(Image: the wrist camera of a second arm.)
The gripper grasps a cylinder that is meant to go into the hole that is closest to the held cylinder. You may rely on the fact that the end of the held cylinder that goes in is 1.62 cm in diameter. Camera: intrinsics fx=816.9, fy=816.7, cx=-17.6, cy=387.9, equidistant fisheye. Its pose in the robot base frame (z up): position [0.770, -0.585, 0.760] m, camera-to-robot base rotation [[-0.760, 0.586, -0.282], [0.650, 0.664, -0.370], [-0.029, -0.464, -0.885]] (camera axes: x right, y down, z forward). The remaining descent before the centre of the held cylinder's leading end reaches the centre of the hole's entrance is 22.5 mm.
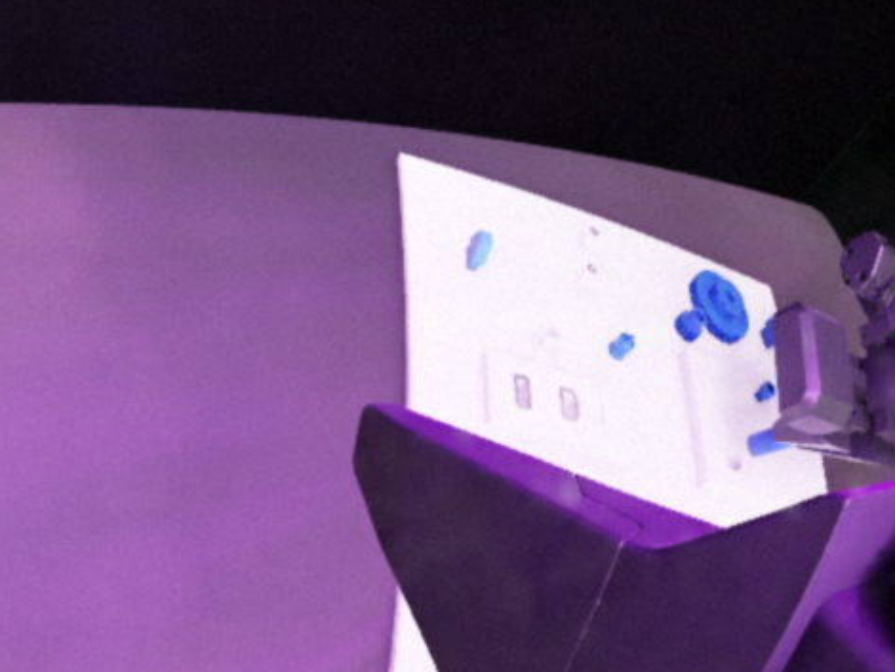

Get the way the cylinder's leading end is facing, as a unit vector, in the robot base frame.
[-0.19, -0.15, -0.97]
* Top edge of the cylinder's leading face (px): (750, 434)

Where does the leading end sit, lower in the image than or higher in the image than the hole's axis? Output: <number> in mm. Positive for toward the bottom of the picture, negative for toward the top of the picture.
0
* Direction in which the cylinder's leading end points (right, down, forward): [0.07, 0.24, 0.97]
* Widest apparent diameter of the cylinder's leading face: 24 px
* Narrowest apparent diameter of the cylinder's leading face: 14 px

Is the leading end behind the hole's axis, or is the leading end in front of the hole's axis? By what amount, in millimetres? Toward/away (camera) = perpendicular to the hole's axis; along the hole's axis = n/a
Can't tell exactly from this view: probably between 11 mm in front and 0 mm. A closer look or another angle would help.
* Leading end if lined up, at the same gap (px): (754, 444)
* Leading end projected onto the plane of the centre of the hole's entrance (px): (732, 459)
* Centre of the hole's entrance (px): (733, 458)
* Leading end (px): (753, 445)

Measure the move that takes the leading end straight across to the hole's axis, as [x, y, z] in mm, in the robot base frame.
[-1.9, 0.7, 0.0]
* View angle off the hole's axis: 54°
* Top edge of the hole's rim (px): (728, 447)

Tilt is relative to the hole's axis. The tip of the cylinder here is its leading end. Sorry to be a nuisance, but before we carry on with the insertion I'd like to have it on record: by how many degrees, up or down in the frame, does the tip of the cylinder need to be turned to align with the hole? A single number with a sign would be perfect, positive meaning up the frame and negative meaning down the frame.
-12°

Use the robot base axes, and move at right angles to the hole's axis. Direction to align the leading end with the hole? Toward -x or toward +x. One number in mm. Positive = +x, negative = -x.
-2
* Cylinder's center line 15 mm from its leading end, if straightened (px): (768, 435)
